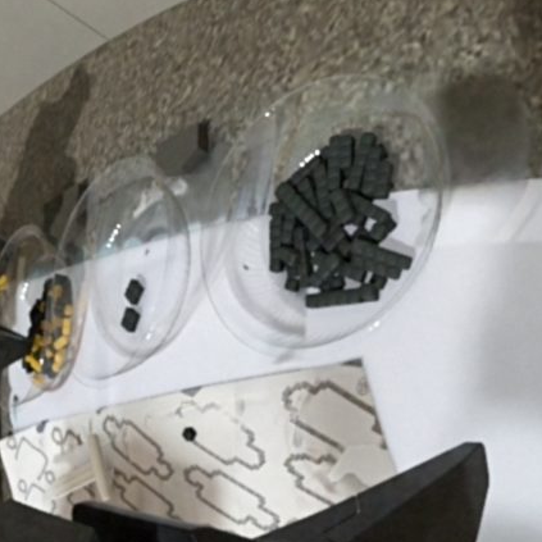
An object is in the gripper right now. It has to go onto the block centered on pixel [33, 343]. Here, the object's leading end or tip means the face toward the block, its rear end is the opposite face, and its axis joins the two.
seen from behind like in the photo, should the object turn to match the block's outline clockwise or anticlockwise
anticlockwise
